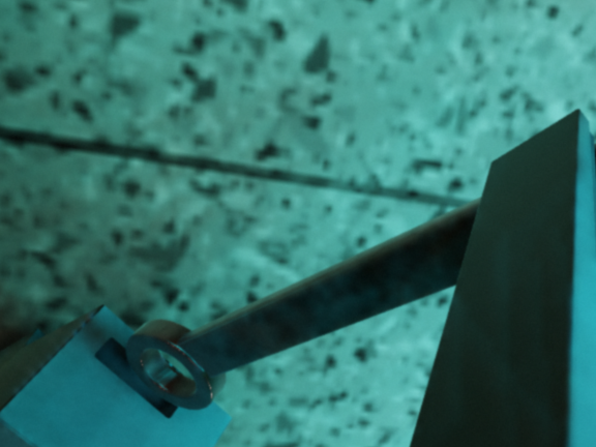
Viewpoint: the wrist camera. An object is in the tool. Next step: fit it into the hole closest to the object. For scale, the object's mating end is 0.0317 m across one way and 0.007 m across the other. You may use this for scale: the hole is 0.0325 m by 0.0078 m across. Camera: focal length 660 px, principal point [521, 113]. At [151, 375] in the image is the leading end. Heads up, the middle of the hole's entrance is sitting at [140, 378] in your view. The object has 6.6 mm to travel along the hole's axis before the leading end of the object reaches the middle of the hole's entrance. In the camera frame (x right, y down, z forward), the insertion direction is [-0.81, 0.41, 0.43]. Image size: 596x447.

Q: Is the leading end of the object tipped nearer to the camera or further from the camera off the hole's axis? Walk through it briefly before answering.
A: Leading end at [151, 375]
50 mm back along its center line: [235, 340]
If it were straight, that would be at [249, 333]
The difference has a component of 14.7 px nearer to the camera
At about 3.14 px/mm, that's 14.7 / 3.14 = 4.7 mm
Its tail end leans asin(4.7 / 50) = 5° that way, so its leading end points further from the camera
=> further
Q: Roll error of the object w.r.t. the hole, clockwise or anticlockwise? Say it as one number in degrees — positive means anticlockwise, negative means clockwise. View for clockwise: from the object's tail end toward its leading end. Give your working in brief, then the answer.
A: Across its leading end, its midline runs from [137, 360] to [166, 390]
Matched to the hole, that would run from [135, 361] to [167, 388]
So it's rolled about 5° clockwise
=> -5
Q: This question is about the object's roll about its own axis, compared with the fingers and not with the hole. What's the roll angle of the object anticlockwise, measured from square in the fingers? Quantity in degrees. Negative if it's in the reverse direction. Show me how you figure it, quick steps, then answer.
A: Across its leading end, its midline runs from [137, 360] to [166, 390]
Square in the fingers, that would run from [135, 362] to [168, 388]
So it's rolled about 6° clockwise
=> -6
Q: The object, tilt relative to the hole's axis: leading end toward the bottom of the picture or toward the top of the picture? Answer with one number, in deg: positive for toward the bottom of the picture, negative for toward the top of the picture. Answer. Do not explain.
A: 0
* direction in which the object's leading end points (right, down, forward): [-0.76, 0.40, 0.51]
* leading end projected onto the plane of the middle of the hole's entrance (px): [140, 380]
